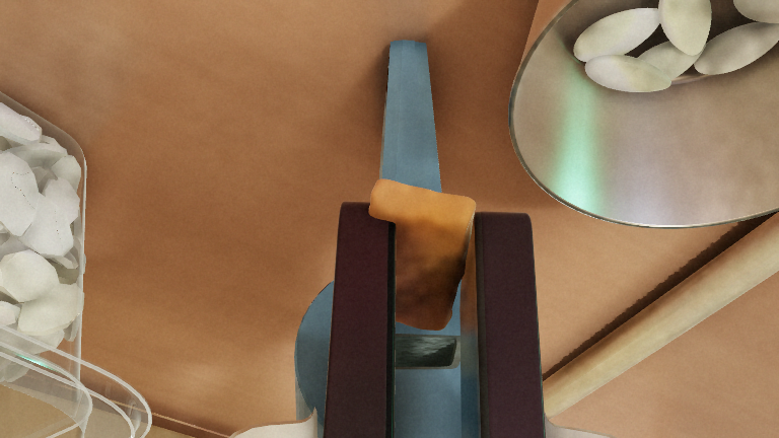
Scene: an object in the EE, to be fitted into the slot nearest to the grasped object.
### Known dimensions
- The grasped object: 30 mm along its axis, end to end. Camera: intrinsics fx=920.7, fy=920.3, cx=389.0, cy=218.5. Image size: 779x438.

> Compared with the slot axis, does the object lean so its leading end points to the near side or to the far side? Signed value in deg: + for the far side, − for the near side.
4.4
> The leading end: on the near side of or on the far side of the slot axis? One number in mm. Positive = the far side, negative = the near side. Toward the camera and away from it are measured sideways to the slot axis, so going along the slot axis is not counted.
-2
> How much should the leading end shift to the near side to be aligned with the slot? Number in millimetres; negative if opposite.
-2
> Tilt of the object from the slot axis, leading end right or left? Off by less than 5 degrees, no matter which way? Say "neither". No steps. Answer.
neither
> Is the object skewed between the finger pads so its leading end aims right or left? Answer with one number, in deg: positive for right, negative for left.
-0.6
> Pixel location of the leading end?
[409, 317]
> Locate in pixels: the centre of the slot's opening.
[415, 351]
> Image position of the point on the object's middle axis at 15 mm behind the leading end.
[415, 263]
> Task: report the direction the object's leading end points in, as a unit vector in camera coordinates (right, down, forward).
[-0.04, 0.55, 0.83]
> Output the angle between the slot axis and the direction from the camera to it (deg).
29.9
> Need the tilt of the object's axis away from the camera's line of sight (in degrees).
27.5
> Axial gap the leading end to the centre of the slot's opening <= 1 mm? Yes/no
no
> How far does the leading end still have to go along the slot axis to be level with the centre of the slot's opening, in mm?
13 mm
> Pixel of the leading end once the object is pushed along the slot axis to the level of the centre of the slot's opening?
[401, 363]
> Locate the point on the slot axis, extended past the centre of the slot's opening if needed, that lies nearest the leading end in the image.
[423, 305]
